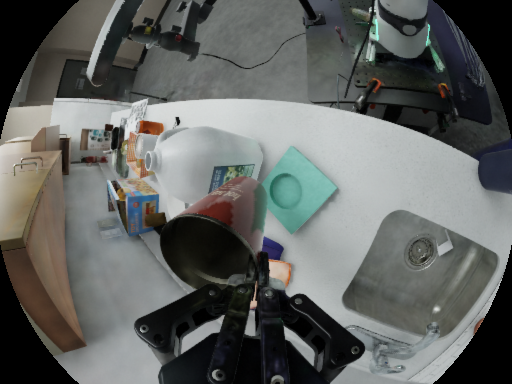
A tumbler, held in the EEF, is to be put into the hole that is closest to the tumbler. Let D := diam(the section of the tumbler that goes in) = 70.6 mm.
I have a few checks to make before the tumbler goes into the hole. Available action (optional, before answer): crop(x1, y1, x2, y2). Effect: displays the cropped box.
crop(110, 110, 360, 360)
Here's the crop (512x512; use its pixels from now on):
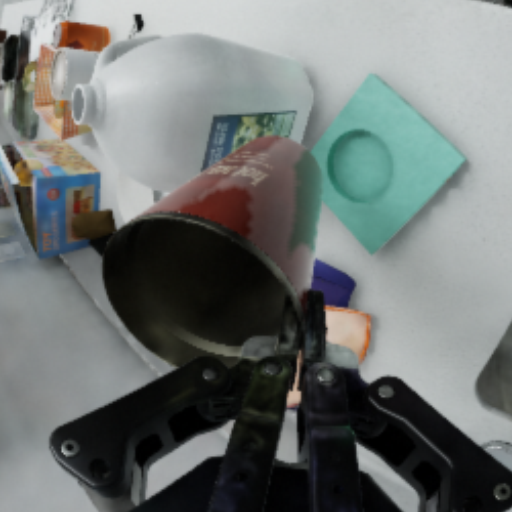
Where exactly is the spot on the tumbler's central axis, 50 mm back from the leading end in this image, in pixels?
(256, 213)
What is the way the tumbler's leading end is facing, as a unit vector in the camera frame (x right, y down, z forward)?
[0.18, -0.34, 0.92]
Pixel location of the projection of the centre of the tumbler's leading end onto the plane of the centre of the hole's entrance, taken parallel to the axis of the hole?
(359, 165)
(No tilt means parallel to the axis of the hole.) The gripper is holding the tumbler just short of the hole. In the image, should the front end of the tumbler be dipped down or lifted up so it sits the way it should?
down
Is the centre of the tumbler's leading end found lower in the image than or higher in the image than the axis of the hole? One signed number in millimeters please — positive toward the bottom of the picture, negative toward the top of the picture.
-1
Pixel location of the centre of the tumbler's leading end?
(275, 181)
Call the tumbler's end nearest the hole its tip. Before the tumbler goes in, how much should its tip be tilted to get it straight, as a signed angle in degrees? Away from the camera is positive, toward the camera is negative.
-20.0°
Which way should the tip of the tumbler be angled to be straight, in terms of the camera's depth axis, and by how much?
Toward the camera, 20.0°
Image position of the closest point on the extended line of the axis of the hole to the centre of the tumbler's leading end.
(275, 183)
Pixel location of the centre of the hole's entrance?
(358, 166)
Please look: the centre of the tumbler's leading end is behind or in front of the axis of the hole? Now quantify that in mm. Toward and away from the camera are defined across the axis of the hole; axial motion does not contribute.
Hard to tell from this view: somewhere between 9 mm in front and 1 mm behind. A closer look or another angle would help.
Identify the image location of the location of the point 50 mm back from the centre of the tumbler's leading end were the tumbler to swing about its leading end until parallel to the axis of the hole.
(225, 191)
